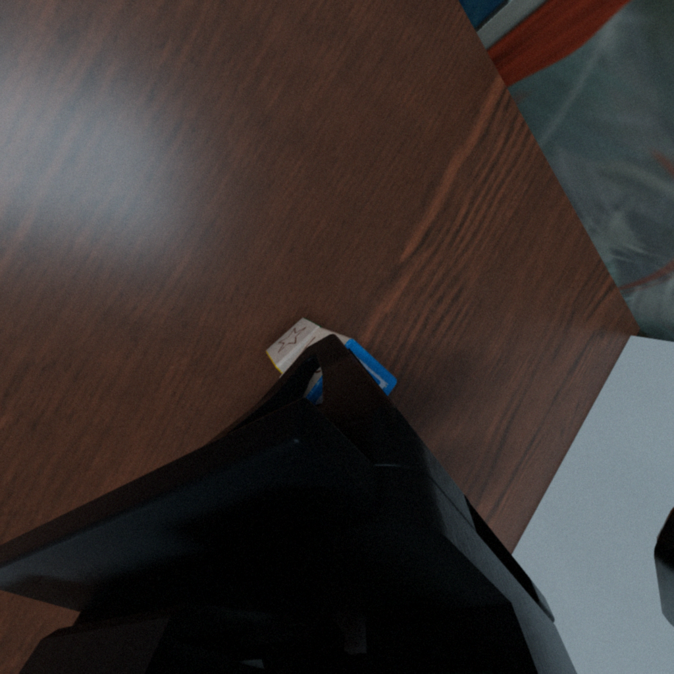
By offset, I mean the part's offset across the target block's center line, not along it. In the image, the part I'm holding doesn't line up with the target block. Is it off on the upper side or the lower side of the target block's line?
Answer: upper
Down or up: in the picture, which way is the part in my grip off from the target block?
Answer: up
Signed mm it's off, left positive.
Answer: 1.5 mm
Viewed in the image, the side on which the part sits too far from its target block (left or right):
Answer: Left
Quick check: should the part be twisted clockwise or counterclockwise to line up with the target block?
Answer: clockwise
